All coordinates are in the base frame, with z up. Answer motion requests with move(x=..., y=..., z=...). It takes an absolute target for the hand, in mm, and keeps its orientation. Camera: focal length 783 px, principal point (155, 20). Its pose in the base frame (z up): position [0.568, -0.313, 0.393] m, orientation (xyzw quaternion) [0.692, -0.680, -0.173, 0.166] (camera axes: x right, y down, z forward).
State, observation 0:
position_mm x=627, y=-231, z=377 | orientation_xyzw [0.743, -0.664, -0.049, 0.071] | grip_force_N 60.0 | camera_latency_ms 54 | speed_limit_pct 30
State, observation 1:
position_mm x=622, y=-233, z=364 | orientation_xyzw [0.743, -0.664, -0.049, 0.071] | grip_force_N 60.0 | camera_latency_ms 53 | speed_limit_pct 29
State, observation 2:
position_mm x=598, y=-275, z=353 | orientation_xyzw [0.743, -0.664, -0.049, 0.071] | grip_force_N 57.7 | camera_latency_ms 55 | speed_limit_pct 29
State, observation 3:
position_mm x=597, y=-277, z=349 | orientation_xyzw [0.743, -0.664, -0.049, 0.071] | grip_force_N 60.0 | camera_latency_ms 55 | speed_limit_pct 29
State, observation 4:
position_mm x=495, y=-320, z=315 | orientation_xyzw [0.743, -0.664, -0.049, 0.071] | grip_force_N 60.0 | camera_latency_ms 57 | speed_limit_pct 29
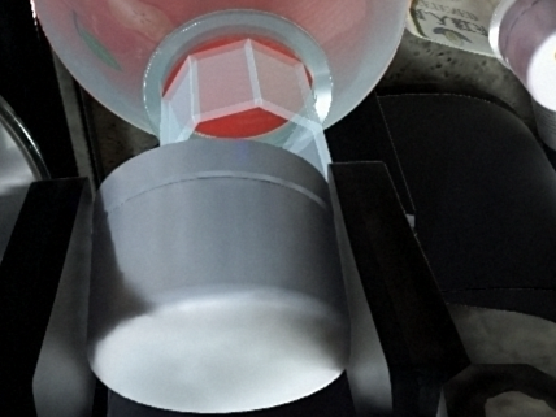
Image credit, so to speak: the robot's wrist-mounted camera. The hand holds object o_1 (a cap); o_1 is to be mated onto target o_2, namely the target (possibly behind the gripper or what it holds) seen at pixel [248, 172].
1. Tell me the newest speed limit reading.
29%
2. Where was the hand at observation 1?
x=622, y=-233, z=364
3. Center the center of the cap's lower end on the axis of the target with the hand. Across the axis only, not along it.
move(x=492, y=-326, z=315)
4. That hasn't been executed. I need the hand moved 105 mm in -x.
move(x=390, y=-320, z=315)
